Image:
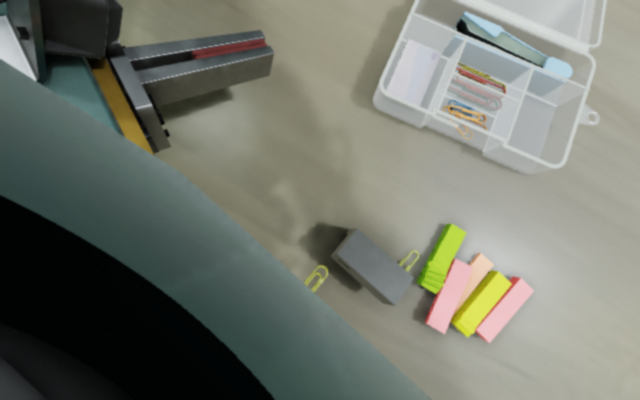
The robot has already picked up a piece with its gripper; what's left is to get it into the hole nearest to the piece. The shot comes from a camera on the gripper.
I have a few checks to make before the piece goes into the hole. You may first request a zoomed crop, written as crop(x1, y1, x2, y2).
crop(270, 220, 370, 320)
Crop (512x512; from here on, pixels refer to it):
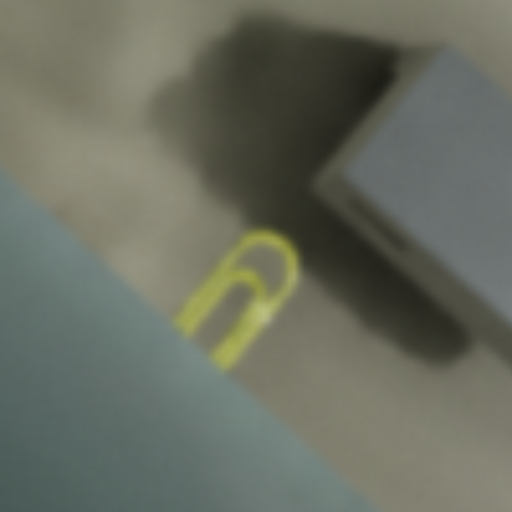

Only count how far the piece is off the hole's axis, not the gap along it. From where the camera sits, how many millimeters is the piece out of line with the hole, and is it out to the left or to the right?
7.7 mm, to the left

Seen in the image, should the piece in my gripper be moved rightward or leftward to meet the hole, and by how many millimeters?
Rightward, 7.7 mm

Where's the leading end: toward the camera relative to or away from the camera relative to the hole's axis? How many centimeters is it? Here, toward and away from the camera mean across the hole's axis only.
Can't tell exactly from this view: probably between 0.10 cm toward and 1.20 cm away. I'd look again from closer, or from another side.

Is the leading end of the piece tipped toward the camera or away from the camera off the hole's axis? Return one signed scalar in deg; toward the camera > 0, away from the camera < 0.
6

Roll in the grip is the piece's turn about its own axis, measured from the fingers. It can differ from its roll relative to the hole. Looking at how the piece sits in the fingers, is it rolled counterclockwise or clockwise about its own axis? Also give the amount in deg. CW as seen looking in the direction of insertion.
Unclear from this view: probably between 20° clockwise and 13° counterclockwise. I'd look again from closer, or from another side.

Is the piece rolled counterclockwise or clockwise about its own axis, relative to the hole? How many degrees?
Can't tell exactly from this view: somewhere between 25° clockwise and 8° counterclockwise. A closer look or another angle would help.

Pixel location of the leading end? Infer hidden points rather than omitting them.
[285, 239]

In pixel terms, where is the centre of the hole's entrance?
[378, 225]

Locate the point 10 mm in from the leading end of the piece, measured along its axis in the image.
[231, 304]

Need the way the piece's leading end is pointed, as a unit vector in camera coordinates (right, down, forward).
[0.65, -0.72, 0.23]

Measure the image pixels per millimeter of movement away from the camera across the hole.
1.8

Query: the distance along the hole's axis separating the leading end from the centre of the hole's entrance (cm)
0.84 cm

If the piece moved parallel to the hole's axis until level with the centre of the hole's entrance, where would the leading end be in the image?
[328, 186]

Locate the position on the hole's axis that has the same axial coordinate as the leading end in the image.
[335, 280]

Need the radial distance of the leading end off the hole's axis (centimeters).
0.78 cm

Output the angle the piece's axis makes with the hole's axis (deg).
6°
